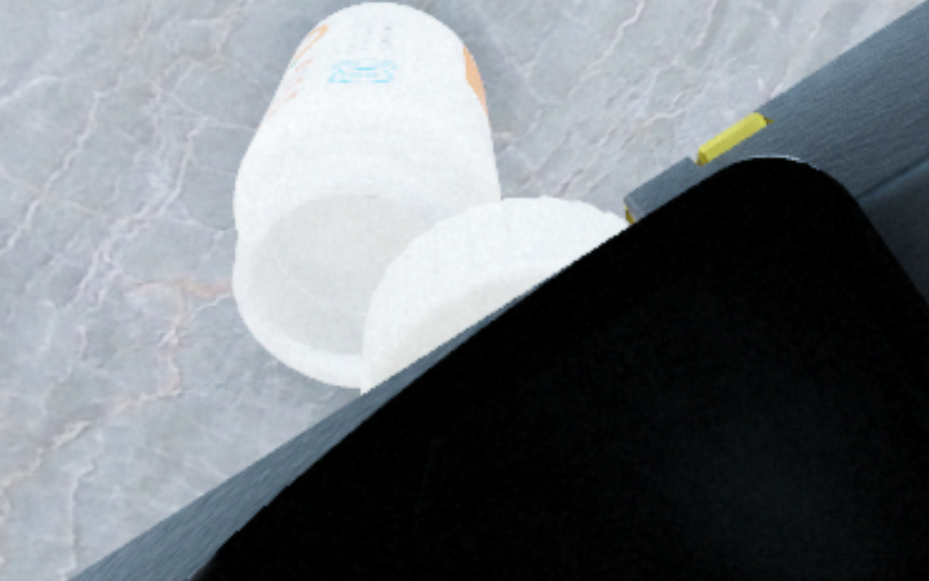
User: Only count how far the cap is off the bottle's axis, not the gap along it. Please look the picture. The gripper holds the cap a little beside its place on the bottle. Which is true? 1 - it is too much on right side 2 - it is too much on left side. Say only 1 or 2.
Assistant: 1
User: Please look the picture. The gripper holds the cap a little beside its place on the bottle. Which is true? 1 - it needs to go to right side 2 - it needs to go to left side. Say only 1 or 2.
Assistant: 2
